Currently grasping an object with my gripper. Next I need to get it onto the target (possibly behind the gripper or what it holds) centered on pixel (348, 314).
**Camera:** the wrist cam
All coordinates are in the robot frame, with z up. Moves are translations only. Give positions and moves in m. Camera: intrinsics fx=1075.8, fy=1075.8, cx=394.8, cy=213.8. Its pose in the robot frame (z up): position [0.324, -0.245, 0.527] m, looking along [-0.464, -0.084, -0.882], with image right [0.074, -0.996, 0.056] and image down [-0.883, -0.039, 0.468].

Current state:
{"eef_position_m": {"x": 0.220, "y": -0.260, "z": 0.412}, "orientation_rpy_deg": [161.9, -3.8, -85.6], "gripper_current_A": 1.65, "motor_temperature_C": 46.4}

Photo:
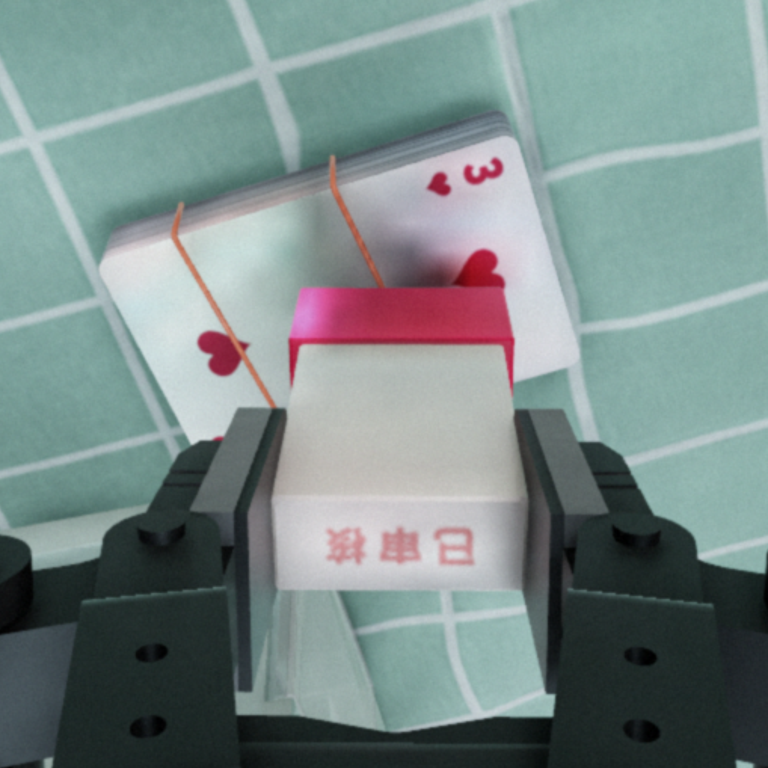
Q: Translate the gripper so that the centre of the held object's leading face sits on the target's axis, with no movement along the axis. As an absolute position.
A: {"x": 0.213, "y": -0.251, "z": 0.412}
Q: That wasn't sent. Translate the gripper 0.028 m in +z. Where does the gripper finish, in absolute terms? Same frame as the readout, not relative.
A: {"x": 0.220, "y": -0.260, "z": 0.440}
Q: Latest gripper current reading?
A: 1.65 A
